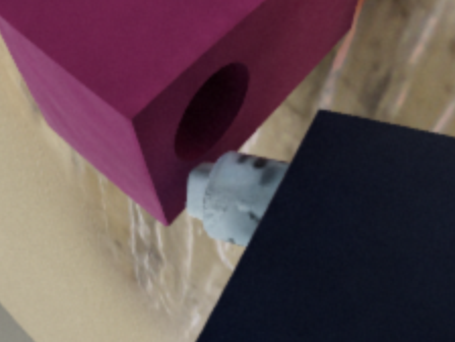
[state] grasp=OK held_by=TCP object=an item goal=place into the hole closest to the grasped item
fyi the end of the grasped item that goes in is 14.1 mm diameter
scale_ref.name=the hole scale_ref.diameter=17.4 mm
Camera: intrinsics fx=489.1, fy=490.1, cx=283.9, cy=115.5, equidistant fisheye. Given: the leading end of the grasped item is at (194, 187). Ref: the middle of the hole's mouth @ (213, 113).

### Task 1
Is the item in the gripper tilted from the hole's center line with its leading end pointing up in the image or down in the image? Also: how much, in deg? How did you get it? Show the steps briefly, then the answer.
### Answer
Leading end at (194, 187)
10 mm back along its center line: (254, 202)
If it were straight, that would be at (244, 224)
The difference has a component of 23.8 px up in the image
At about 6.56 px/mm, that's 23.8 / 6.56 = 3.6 mm
Its tail end leans asin(3.6 / 10) = 21° that way, so its leading end points down in the image
=> 21° down
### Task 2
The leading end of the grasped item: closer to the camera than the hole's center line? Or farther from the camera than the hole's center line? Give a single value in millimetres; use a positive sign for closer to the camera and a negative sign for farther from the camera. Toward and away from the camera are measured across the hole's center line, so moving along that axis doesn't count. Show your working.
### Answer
Leading end at (194, 187), hole at (213, 113)
Gap along the axis ≈ 2.6 mm
Pushed straight in, it lands at (182, 178)
Its miss has a component of 12.2 px farther from the camera
Scale that way ≈ 2.52 px/mm
Offset = 12.2 / 2.52 = 4.8 mm
=> -4.8
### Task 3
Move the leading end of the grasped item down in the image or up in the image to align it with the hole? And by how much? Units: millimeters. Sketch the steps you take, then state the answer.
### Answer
Leading end at (194, 187), hole at (213, 113)
Gap along the axis ≈ 2.6 mm
Pushed straight in, it lands at (182, 178)
Its miss has a component of 71.5 px down in the image
Scale that way ≈ 6.44 px/mm
Offset = 71.5 / 6.44 = 11.1 mm
=> 11.1 mm up
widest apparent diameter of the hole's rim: 115 px
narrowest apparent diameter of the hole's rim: 46 px
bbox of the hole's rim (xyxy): [174, 61, 249, 161]
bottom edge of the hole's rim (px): (180, 160)
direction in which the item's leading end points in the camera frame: [-0.96, -0.18, 0.23]
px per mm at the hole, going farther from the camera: 2.7
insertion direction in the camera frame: [-0.81, -0.51, 0.28]
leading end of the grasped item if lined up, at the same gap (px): (226, 121)
